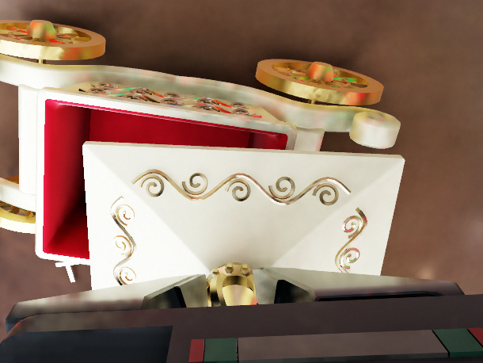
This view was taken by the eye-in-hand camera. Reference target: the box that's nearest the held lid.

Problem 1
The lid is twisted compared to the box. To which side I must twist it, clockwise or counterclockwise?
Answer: Clockwise
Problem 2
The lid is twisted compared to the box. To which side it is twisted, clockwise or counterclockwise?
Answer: Counterclockwise
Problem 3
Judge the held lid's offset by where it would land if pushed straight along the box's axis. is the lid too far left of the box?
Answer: no
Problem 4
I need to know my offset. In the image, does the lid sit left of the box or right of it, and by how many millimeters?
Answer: Right of it, 28.5 mm
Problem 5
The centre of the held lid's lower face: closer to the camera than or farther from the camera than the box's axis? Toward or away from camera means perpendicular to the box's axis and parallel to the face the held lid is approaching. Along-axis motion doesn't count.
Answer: Farther
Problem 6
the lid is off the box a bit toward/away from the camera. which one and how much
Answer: away, 9.2 mm
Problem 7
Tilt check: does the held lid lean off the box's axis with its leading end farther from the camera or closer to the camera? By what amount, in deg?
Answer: 1° farther
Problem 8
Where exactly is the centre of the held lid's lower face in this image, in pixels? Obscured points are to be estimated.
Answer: (233,253)
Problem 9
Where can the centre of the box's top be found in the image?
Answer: (157,197)
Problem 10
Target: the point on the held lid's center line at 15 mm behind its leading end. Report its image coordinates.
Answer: (234,277)
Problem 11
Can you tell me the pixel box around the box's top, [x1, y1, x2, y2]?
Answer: [34, 86, 299, 291]
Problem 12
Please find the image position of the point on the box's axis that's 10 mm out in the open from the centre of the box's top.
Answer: (154,209)
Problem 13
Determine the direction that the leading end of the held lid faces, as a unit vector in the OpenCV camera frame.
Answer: [0.06, -0.44, 0.90]
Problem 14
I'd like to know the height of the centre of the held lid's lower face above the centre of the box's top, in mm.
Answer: 20.0
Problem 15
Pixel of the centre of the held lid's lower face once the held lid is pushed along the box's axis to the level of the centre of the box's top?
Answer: (232,225)
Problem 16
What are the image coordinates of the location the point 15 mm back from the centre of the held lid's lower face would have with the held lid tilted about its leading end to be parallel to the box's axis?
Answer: (234,278)
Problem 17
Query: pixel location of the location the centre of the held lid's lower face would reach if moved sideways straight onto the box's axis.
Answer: (151,223)
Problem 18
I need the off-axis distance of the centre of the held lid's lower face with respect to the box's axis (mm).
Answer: 29.9
